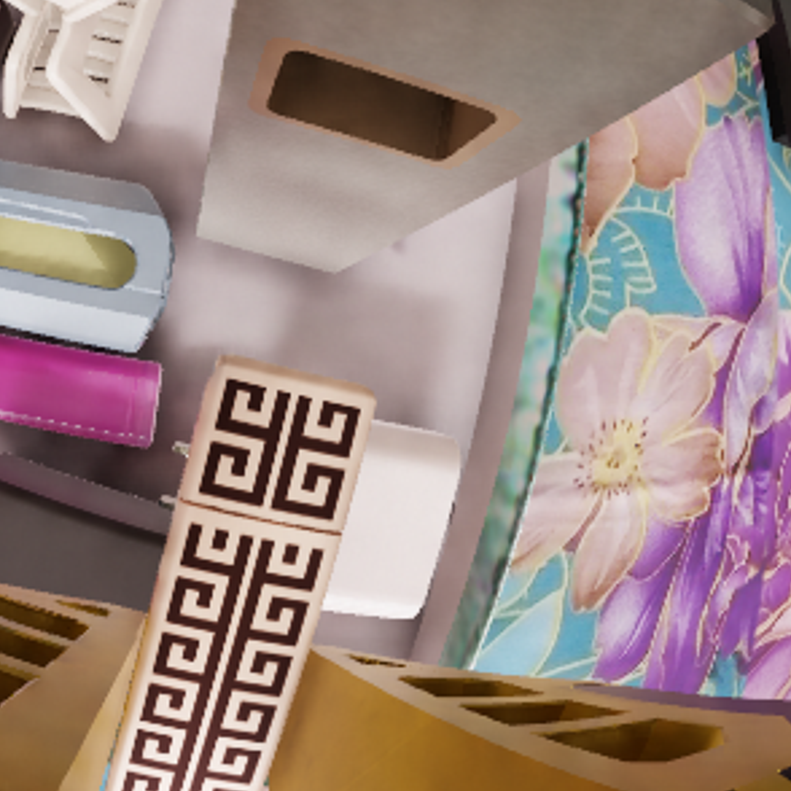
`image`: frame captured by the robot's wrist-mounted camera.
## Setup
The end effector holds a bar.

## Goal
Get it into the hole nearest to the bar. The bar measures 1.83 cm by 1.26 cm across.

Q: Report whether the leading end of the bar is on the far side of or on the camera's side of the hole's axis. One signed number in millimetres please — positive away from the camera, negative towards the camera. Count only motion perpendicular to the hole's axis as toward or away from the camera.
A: +15.0
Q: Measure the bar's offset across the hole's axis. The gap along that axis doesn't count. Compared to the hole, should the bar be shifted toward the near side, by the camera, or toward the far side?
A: Toward the near side, 15.0 mm.
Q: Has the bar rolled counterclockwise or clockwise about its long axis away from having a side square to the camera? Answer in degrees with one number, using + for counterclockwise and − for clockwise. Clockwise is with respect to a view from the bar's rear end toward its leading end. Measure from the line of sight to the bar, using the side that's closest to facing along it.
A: -8
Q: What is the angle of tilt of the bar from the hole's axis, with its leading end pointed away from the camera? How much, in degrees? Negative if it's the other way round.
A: 0
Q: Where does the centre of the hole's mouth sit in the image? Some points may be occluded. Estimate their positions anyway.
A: [375, 112]
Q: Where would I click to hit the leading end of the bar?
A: [294, 369]
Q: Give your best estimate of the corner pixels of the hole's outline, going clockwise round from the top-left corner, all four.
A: [287, 46], [504, 115], [440, 163], [264, 110]
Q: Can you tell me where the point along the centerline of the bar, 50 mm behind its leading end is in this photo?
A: [195, 736]
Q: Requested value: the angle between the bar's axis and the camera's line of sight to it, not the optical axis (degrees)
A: 90 deg
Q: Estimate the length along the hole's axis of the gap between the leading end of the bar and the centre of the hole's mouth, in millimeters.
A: 26.0 mm
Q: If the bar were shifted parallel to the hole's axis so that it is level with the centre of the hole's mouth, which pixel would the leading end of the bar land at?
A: [343, 158]
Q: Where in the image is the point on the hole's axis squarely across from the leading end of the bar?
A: [318, 372]
